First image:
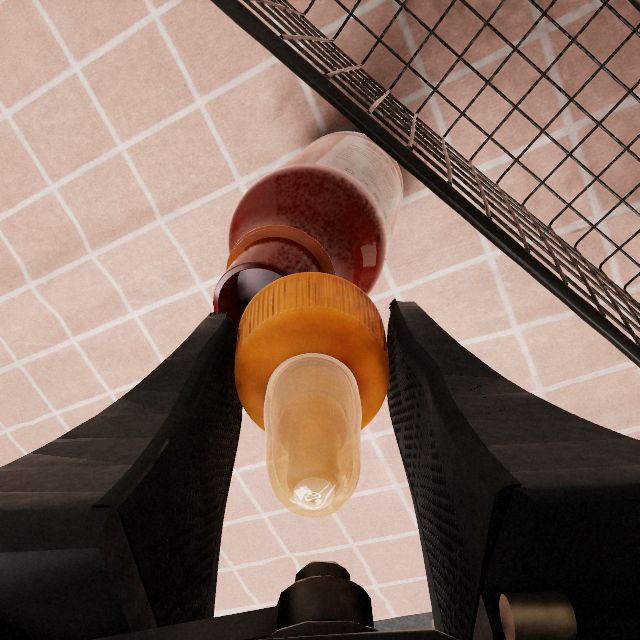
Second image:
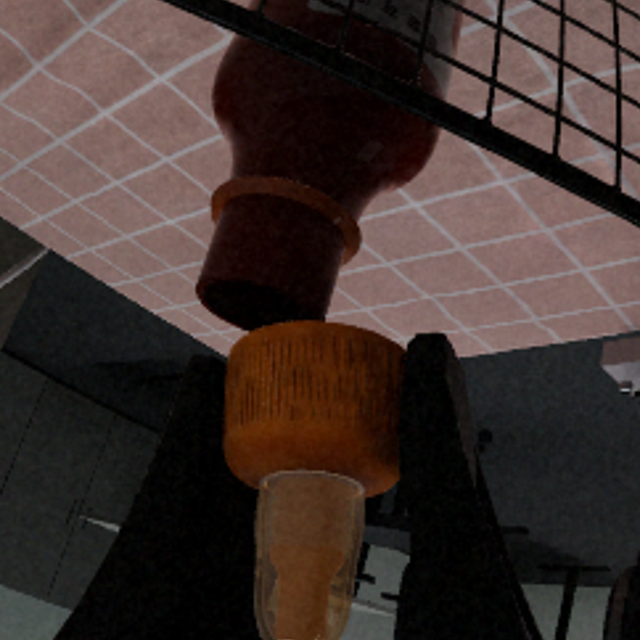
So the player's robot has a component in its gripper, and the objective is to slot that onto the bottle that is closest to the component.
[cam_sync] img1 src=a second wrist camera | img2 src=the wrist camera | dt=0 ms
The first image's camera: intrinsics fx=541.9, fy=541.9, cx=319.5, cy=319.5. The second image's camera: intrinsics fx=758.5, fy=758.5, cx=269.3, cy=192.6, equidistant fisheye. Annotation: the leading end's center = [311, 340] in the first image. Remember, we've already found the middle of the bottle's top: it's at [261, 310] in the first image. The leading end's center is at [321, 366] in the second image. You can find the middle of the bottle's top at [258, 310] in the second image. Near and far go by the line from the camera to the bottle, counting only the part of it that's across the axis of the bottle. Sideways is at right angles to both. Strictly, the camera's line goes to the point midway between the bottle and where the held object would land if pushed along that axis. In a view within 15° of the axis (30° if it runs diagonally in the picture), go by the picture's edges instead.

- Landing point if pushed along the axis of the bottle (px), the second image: [333, 324]
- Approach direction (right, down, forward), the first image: [0.19, -0.44, 0.88]
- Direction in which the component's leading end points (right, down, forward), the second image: [0.11, -0.77, 0.63]
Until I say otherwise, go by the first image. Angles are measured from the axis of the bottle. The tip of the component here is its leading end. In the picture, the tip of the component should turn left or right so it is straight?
right
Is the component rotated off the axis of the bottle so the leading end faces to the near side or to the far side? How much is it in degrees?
8 degrees to the far side
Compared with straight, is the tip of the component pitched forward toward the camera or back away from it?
The tip is pitched back away from the camera.
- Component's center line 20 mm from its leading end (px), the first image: [311, 387]
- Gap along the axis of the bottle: 8.3 mm
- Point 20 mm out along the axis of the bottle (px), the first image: [232, 351]
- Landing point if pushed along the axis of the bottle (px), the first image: [318, 324]
